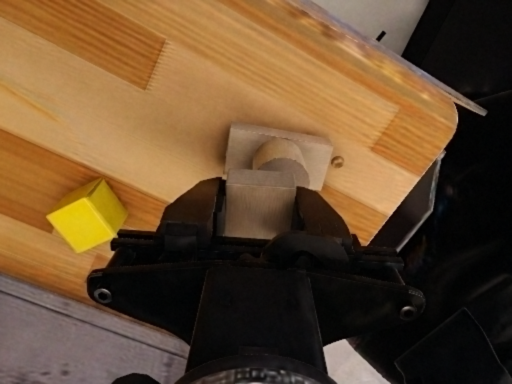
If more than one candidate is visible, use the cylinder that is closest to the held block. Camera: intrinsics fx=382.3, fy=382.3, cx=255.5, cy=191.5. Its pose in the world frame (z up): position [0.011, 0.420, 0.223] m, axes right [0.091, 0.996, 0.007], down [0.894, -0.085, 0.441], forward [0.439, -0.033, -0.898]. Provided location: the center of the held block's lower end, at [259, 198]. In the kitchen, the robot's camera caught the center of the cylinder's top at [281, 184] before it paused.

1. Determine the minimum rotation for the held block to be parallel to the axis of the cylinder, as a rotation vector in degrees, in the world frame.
[-2, -5, 0]

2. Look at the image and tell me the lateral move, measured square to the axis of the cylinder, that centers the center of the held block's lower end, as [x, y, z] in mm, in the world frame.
[2.1, 11.6, 0.0]

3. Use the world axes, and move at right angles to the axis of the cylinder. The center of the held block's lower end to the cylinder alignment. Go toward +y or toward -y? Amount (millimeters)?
+y, 11.6 mm

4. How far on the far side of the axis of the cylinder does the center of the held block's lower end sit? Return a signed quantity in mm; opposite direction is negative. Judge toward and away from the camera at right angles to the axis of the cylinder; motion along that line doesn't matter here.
-2.2

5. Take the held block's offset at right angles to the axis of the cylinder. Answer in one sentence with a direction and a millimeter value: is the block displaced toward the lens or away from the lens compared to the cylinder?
It is displaced 2.2 mm toward the lens.

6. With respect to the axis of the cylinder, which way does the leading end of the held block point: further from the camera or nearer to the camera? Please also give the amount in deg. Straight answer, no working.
Nearer, 5°

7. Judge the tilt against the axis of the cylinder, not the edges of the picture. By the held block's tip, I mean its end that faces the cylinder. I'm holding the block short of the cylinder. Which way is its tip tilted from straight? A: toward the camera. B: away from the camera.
A

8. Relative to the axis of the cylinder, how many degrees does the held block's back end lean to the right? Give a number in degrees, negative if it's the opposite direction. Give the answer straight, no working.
-2

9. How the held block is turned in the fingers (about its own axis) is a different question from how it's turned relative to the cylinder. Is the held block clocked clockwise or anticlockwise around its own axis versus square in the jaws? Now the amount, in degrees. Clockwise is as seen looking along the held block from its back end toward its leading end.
0°

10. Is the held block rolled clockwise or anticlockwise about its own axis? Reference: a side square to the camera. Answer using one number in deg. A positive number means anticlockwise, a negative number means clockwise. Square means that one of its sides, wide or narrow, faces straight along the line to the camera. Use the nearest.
-3

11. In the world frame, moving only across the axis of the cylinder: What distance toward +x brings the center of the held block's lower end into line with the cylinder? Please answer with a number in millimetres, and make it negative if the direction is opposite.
2.1
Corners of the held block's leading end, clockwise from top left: [228, 167], [294, 171], [287, 226], [226, 222]
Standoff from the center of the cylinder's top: 18.1 mm
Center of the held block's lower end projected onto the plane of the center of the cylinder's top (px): [258, 182]
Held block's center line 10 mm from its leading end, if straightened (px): [259, 208]
